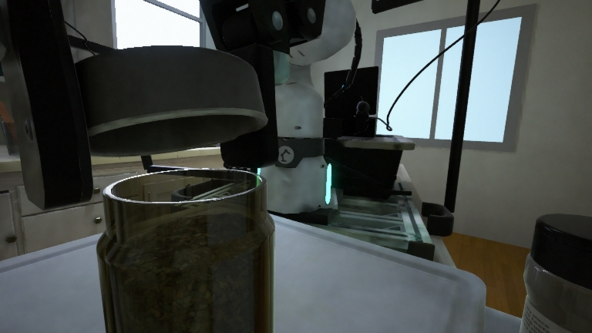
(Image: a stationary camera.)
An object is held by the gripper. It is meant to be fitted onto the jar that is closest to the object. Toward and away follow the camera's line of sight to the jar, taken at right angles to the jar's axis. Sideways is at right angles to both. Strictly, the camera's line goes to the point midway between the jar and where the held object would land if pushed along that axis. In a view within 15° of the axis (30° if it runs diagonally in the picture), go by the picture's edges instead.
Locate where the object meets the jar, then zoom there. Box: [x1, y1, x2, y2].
[10, 0, 340, 330]
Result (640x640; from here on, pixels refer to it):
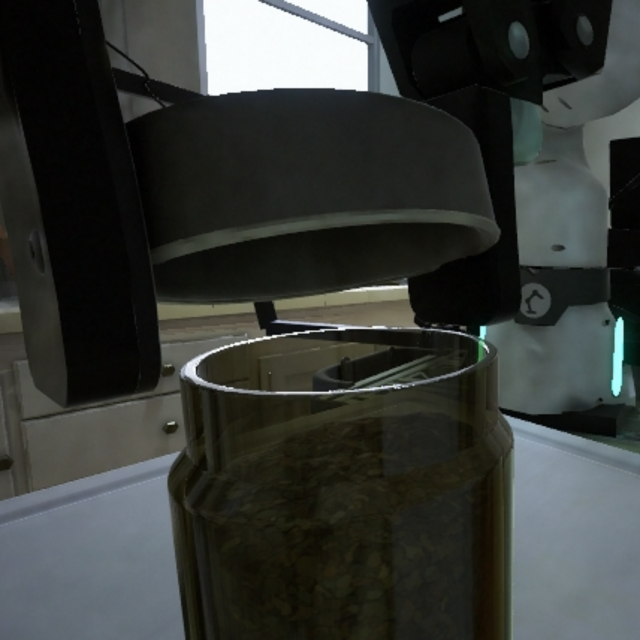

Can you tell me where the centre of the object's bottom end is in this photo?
(332, 269)

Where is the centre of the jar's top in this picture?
(354, 351)

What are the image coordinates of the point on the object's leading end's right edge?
(495, 246)

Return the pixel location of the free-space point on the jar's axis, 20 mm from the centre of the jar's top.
(346, 202)

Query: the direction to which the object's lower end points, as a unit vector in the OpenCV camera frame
[0.21, 0.98, 0.00]

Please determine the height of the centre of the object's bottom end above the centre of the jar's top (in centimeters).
1.12 cm

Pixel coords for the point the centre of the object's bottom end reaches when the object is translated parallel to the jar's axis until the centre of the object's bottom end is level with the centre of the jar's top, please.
(337, 352)

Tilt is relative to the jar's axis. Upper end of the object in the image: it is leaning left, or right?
left

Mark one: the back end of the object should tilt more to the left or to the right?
right

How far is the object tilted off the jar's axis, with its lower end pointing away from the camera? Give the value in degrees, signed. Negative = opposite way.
-14

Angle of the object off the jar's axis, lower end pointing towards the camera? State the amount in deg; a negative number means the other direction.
14

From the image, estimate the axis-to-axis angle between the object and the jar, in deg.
16°
